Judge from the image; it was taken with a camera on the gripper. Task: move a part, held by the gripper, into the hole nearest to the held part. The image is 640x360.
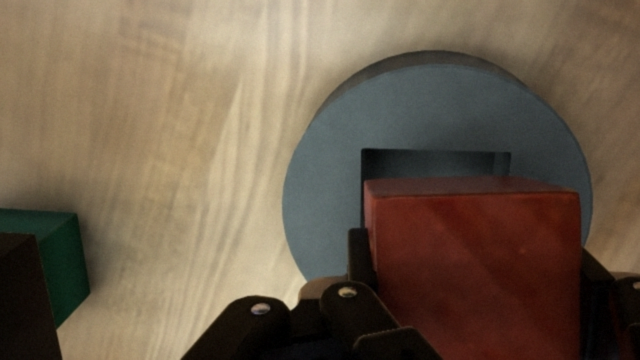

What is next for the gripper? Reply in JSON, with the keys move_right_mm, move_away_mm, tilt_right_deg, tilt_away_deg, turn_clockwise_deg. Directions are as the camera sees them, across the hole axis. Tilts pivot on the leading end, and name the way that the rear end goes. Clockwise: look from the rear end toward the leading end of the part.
{"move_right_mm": -1.2, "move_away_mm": -4.8, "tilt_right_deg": -7, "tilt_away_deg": 14, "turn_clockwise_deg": 3}
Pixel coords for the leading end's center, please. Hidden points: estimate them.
[439, 250]
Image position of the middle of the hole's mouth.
[431, 217]
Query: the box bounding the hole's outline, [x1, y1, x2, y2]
[359, 148, 512, 283]
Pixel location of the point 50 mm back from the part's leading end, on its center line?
[475, 296]
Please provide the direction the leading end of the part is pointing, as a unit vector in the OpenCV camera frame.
[0.05, -0.09, 0.99]
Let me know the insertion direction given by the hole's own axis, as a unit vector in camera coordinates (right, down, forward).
[0.13, -0.35, 0.93]
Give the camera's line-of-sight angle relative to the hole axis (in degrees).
25°
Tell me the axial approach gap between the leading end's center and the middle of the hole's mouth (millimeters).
16 mm
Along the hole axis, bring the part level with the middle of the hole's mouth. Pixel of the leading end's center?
[436, 229]
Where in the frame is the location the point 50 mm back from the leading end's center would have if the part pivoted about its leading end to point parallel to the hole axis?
[455, 346]
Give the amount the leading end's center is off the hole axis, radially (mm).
5 mm
